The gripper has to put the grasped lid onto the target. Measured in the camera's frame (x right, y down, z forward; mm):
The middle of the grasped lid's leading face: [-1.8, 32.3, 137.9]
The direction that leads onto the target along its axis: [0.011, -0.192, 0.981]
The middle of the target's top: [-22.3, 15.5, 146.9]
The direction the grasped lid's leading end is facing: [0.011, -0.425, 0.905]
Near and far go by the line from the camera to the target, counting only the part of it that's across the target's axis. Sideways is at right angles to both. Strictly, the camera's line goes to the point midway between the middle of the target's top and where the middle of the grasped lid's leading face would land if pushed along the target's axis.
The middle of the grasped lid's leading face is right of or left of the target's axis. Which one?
Right
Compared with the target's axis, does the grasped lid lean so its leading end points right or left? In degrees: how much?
Left, 4°
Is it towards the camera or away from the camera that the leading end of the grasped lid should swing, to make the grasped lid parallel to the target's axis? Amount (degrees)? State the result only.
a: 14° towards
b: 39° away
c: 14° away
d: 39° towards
c
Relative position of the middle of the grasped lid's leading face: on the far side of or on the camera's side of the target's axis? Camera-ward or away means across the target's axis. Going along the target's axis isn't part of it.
Far side
